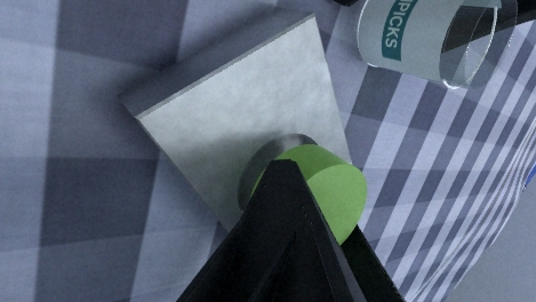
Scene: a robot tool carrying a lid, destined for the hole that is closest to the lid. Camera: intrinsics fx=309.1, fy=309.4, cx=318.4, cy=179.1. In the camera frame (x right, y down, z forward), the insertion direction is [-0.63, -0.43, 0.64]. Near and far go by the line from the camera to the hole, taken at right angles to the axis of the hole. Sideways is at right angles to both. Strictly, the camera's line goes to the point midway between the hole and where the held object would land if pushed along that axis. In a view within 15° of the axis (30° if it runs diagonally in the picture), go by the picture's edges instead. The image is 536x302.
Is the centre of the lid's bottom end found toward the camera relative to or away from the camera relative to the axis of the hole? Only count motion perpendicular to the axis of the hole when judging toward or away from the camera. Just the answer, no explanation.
toward
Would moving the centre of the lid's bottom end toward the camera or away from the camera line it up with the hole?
away
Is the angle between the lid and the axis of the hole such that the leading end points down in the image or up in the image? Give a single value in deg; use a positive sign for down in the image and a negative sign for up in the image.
-1
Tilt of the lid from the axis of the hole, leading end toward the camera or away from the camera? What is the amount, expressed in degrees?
0°
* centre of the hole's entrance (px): x=284, y=182
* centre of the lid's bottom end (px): x=296, y=193
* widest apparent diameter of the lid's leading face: 107 px
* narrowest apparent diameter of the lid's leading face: 72 px
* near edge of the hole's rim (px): x=252, y=156
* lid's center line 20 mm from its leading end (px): x=323, y=215
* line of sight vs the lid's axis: 48°
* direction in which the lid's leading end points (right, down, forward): [-0.62, -0.44, 0.65]
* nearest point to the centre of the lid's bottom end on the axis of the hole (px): x=305, y=198
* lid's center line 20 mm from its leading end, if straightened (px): x=324, y=215
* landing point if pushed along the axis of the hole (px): x=275, y=176
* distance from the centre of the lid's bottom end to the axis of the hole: 7.4 mm
